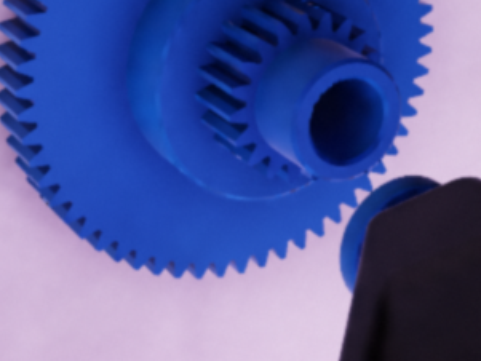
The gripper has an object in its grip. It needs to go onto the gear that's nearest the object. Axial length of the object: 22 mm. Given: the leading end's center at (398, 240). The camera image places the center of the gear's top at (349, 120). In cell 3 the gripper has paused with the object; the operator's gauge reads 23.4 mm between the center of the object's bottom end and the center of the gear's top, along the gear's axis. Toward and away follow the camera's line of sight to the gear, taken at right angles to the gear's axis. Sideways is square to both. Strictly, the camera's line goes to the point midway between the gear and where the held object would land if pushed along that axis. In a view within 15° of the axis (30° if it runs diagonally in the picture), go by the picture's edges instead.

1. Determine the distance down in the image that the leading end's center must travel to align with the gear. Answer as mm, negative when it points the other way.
-8.2

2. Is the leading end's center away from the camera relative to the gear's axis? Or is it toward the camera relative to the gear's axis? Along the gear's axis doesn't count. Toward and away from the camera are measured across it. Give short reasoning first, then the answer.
Leading end at (398, 240), gear at (349, 120)
Gap along the axis ≈ 23.4 mm
Pushed straight on, it lands at (297, 171)
Its miss has a component of 17.7 px toward the camera
Scale that way ≈ 6.98 px/mm
Offset = 17.7 / 6.98 = 2.5 mm
Answer: Toward

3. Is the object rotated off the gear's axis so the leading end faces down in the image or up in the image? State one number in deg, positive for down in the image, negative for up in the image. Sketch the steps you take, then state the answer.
Leading end at (398, 240)
10 mm back along its center line: (449, 277)
If it were straight, that would be at (449, 275)
The difference has a component of 2.1 px down in the image
At about 10.39 px/mm, that's 2.1 / 10.39 = 0.2 mm
Its rear end leans asin(0.2 / 10) = 1° that way, so its leading end points up in the image
Answer: -1

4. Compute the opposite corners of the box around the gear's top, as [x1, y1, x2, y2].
[292, 59, 403, 183]

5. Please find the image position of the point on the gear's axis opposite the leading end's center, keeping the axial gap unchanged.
(454, 182)

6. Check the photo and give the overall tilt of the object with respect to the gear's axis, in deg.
1 degree
